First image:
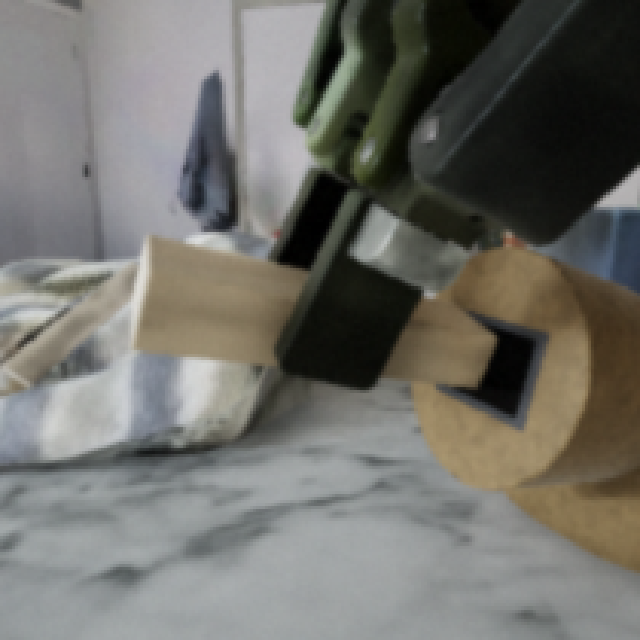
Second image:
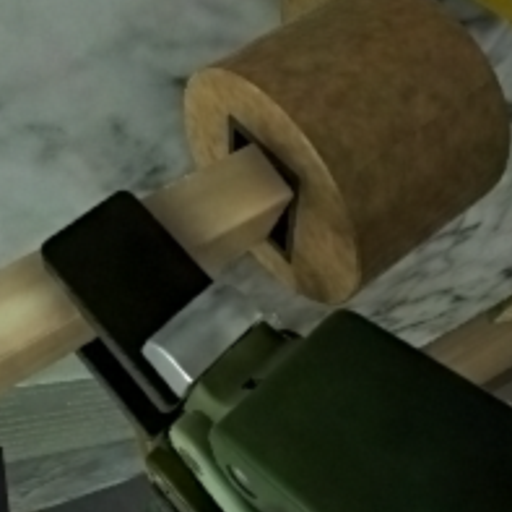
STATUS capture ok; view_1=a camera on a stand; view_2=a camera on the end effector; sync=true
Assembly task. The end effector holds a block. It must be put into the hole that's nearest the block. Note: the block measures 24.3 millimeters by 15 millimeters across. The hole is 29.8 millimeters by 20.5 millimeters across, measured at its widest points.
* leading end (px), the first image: (466, 343)
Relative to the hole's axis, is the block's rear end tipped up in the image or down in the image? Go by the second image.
up
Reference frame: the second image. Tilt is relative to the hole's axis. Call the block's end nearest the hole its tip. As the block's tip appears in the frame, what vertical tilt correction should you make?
Tip tilted up
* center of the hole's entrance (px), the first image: (486, 363)
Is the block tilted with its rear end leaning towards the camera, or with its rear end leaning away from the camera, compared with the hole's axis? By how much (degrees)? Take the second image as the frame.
towards, 6°
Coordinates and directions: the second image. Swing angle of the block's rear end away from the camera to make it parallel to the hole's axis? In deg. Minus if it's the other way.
6
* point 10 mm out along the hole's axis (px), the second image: (228, 213)
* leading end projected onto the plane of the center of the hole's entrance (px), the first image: (474, 345)
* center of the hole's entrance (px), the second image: (260, 192)
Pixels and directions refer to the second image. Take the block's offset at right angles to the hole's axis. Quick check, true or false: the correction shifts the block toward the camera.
False
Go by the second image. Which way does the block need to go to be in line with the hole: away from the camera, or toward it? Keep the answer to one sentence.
It needs to go away from the camera.
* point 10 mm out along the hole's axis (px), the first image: (459, 359)
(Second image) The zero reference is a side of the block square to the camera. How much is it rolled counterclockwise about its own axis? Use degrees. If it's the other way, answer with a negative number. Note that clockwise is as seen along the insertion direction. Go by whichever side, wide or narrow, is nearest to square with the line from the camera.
18
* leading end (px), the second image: (260, 194)
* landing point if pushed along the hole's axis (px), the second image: (271, 186)
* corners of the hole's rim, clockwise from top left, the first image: (460, 316), (536, 340), (515, 418), (442, 384)
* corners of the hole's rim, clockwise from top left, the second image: (233, 127), (292, 181), (285, 252), (235, 201)
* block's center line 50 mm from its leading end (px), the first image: (283, 312)
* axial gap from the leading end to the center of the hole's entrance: 3.3 mm
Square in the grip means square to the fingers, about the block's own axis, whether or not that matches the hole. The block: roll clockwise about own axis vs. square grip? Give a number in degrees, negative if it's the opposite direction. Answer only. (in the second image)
0
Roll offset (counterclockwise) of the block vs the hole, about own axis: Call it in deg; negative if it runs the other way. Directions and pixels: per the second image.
-13
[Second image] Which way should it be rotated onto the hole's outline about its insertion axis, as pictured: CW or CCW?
CCW
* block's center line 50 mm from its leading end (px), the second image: (68, 297)
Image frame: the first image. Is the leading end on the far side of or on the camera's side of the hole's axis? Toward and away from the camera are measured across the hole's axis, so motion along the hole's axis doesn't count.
far side
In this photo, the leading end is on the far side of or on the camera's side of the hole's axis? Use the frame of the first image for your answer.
far side
